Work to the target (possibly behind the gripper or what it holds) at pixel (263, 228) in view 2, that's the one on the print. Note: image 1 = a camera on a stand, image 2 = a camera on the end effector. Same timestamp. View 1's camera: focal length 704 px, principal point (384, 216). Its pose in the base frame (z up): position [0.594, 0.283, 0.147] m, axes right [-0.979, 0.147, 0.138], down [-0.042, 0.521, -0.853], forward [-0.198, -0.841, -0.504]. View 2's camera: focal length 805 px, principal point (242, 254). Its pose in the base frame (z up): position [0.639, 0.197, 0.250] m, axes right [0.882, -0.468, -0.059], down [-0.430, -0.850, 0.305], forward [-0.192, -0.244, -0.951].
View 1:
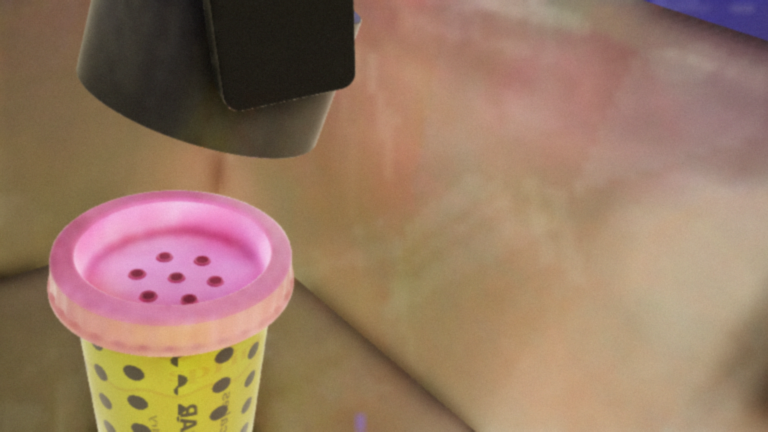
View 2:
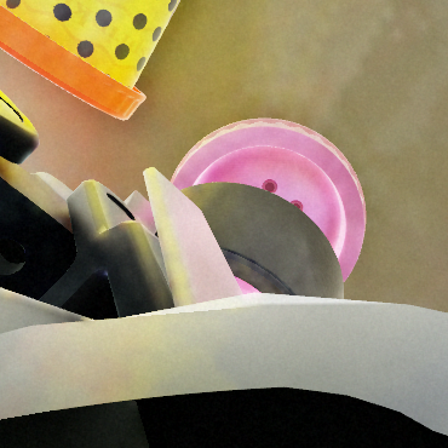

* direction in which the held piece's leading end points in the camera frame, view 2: [0.24, -0.47, 0.85]
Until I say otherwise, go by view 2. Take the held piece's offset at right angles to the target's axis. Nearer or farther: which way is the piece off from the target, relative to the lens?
Farther
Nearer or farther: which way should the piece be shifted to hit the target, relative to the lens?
Nearer
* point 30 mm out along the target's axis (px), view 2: (258, 267)
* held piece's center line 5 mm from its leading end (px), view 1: (210, 79)
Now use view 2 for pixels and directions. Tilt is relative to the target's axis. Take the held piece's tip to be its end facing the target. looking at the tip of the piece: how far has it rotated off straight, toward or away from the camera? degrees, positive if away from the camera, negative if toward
-12°
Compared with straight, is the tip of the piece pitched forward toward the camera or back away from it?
The tip is pitched forward toward the camera.
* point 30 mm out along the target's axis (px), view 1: (174, 115)
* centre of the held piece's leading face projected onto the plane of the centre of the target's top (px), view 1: (201, 246)
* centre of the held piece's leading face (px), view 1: (203, 103)
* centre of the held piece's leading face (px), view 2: (234, 281)
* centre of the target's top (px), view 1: (176, 244)
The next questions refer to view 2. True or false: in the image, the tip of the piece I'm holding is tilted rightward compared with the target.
True
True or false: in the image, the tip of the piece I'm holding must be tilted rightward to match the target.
False
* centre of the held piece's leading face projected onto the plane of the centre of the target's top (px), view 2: (243, 236)
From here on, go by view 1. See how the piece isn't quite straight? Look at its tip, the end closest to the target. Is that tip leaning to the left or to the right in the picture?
Left
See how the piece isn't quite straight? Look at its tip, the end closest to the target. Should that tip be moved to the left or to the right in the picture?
Right
